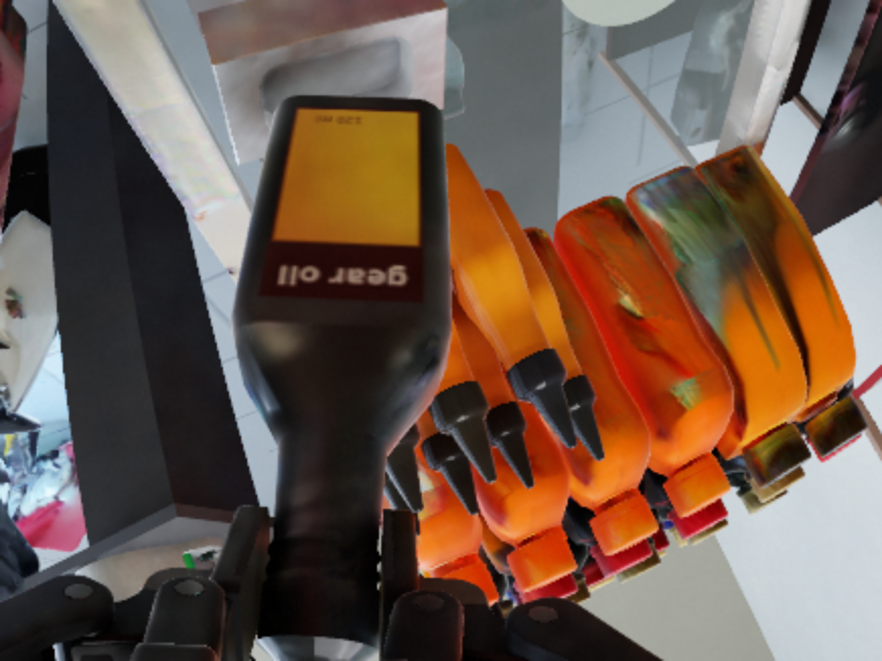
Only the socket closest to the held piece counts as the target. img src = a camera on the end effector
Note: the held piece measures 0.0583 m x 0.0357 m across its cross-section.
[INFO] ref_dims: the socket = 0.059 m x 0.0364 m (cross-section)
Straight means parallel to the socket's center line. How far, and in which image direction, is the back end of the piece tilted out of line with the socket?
18° to the left
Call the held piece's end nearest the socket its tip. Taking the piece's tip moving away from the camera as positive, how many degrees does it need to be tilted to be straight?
-13°
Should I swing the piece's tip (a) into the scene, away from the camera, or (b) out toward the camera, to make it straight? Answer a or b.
b
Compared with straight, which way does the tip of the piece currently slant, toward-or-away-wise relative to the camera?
Away from the camera
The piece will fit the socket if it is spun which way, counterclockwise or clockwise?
counterclockwise
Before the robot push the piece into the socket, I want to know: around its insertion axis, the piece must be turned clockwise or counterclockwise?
Counterclockwise
